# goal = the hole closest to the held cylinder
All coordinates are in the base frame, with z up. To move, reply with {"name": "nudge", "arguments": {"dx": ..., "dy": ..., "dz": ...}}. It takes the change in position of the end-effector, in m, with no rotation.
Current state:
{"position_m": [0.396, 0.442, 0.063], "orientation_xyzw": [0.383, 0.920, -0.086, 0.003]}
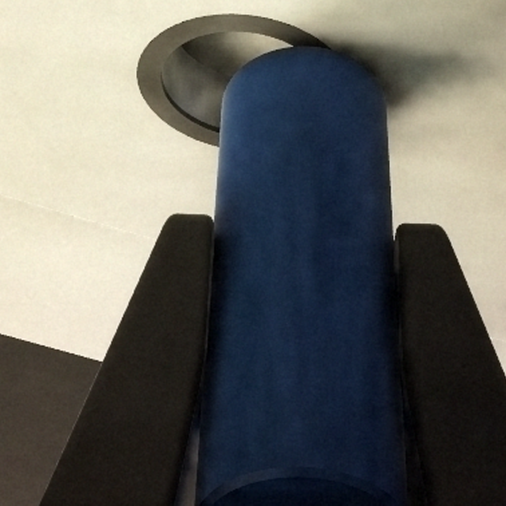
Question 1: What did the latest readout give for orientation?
[0.383, 0.920, -0.086, 0.003]
